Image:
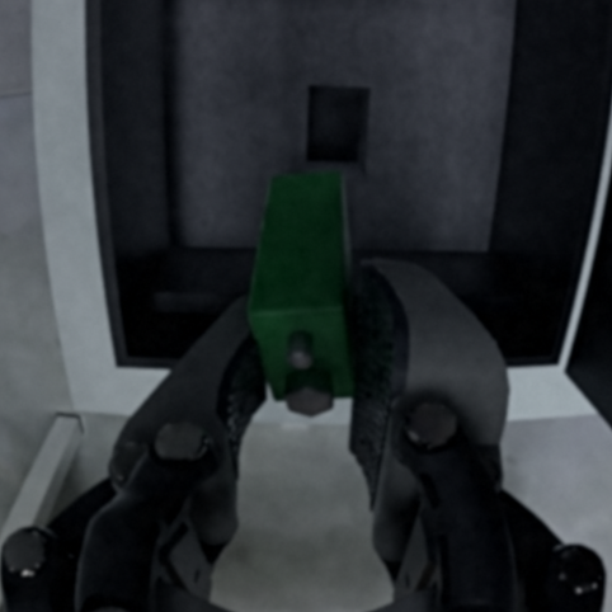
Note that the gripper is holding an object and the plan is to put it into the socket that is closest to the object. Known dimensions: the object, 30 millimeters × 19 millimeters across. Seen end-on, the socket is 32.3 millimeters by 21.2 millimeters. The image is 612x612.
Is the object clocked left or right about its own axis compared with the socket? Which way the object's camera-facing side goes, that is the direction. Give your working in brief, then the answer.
Across its leading end, its midline runs from (278, 221) to (347, 215)
Matched to the socket, that would run from (277, 217) to (347, 220)
So it's rolled about 9° left
=> left
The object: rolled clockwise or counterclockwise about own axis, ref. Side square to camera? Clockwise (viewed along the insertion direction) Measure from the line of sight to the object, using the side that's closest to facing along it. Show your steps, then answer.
Across its leading end, its midline runs from (278, 221) to (347, 215)
Square to the camera, that would run from (277, 216) to (347, 220)
So it's rolled about 9° counterclockwise
=> counterclockwise
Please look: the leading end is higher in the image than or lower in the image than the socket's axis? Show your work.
Leading end at (312, 218), socket at (337, 132)
Gap along the axis ≈ 45.4 mm
Pushed straight in, it lands at (307, 177)
Its miss has a component of 44.3 px down in the image
Scale that way ≈ 2.81 px/mm
Offset = 44.3 / 2.81 = 15.8 mm
=> lower
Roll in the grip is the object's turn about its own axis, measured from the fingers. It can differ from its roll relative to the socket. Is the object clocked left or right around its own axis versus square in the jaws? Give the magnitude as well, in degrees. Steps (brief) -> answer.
Across its leading end, its midline runs from (278, 221) to (347, 215)
Square in the fingers, that would run from (277, 218) to (347, 219)
So it's rolled about 7° left
=> left, 7°
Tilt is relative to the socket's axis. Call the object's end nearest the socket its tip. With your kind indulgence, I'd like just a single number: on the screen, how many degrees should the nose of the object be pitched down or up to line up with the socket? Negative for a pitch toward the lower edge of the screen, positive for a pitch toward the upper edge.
-17°
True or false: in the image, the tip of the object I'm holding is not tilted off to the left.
True
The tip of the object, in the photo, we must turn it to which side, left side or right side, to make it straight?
left
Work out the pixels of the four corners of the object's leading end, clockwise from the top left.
(269, 174), (342, 168), (351, 258), (286, 263)
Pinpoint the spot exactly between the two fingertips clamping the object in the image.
(311, 304)
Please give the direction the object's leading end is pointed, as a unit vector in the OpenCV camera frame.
[0.00, -0.64, 0.77]
